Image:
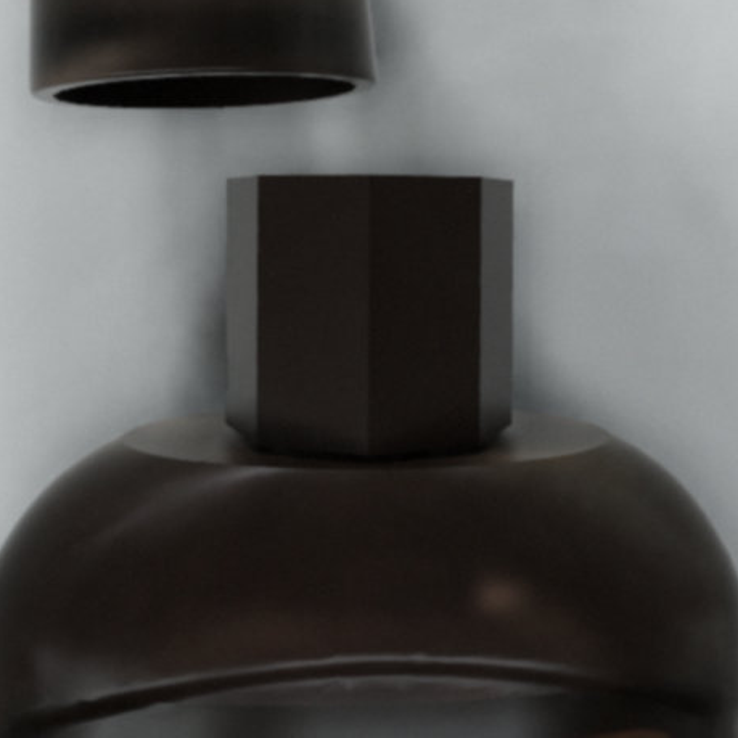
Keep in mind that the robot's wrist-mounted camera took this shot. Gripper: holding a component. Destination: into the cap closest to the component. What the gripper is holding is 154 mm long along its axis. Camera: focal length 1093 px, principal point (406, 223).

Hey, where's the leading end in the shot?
(370, 178)
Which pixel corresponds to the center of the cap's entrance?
(208, 92)
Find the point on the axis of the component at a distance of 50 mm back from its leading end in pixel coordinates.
(366, 721)
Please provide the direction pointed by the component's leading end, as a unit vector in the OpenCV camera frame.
[0.01, -1.00, -0.01]
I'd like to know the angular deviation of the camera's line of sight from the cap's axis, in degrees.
84°
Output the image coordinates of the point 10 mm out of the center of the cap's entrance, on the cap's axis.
(213, 200)
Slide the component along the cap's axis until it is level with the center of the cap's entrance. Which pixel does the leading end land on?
(366, 83)
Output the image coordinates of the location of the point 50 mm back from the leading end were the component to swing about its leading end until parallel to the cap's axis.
(396, 718)
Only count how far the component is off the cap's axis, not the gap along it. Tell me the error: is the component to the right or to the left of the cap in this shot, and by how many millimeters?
To the right, 14.5 millimeters
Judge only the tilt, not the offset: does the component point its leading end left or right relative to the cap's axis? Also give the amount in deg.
right, 3°
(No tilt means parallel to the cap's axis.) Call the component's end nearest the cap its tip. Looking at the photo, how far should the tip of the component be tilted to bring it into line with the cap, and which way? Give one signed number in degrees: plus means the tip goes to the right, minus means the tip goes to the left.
-3°
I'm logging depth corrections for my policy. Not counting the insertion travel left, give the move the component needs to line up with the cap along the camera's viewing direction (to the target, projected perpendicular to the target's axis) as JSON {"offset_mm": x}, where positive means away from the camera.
{"offset_mm": 3.1}
